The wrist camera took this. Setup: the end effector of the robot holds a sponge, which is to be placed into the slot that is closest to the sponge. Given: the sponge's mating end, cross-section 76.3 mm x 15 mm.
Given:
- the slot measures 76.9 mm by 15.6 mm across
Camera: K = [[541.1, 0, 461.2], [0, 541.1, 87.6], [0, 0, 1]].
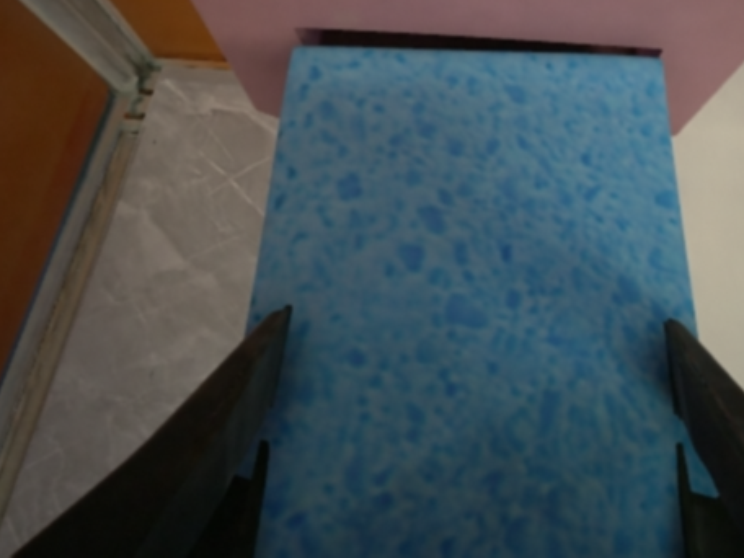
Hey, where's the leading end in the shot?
[473, 62]

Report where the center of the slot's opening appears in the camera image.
[477, 57]

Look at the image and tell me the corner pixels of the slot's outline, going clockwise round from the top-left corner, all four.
[295, 25], [665, 48], [640, 86], [310, 66]

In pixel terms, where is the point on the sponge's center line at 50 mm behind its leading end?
[466, 312]

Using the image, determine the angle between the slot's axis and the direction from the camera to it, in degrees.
56°

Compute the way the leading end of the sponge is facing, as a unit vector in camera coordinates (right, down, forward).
[0.03, -0.91, 0.41]

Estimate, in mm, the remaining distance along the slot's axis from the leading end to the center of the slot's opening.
1.3 mm

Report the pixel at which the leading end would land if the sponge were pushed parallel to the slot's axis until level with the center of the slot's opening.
[474, 57]

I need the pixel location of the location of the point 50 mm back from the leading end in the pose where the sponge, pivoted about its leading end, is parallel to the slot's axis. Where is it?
[465, 309]

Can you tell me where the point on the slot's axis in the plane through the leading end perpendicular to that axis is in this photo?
[477, 62]

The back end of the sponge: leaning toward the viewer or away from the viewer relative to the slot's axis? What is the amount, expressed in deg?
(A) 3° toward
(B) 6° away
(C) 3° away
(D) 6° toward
B

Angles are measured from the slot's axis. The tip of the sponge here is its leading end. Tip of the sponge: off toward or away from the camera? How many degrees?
Toward, 6°

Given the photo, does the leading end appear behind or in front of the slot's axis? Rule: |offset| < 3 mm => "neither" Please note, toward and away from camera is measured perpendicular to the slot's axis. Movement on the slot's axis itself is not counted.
neither

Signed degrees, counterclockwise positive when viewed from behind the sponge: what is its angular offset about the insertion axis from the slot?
+4

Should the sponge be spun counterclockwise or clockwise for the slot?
Clockwise
